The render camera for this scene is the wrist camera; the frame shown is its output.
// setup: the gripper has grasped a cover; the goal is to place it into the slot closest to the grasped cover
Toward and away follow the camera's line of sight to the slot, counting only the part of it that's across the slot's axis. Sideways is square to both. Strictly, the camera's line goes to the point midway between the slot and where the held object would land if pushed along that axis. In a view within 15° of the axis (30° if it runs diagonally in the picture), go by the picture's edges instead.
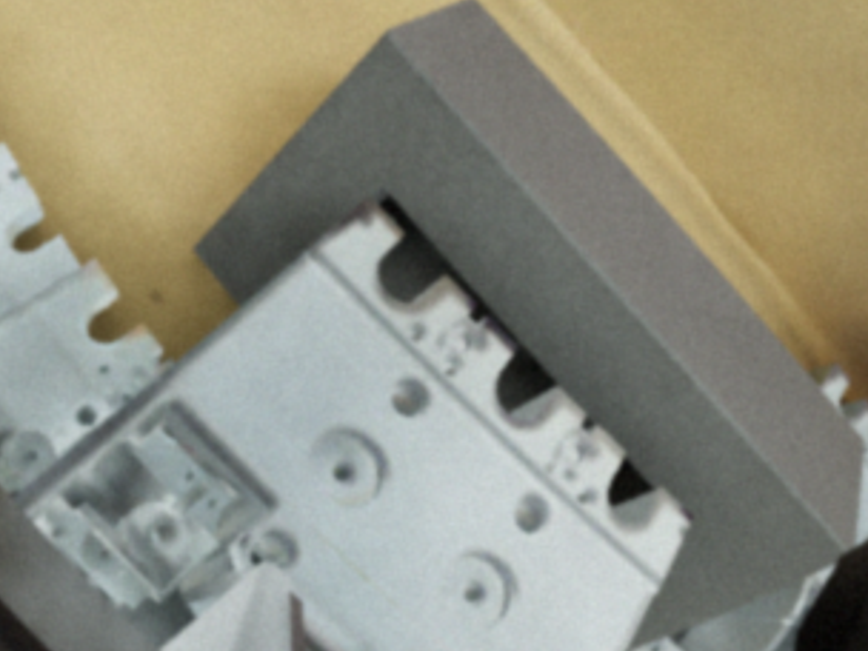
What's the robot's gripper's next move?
Swing the cover's back end 12° nearer to the camera, pivoting on its leading end. Move the cover 3.3 mm to the left and 13.8 mm further from the camera. Then slide it straight in.
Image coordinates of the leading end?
x=480, y=401
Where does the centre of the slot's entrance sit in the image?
x=462, y=394
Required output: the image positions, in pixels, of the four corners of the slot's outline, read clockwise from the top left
x=278, y=286, x=383, y=187, x=663, y=499, x=529, y=564
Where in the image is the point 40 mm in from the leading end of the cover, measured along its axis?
x=343, y=572
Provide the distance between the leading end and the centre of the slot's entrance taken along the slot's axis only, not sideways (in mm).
14.4 mm
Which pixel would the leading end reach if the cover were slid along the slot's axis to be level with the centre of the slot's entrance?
x=511, y=359
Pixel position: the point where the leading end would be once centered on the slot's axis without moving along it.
x=429, y=435
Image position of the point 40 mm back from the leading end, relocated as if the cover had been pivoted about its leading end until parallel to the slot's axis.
x=362, y=549
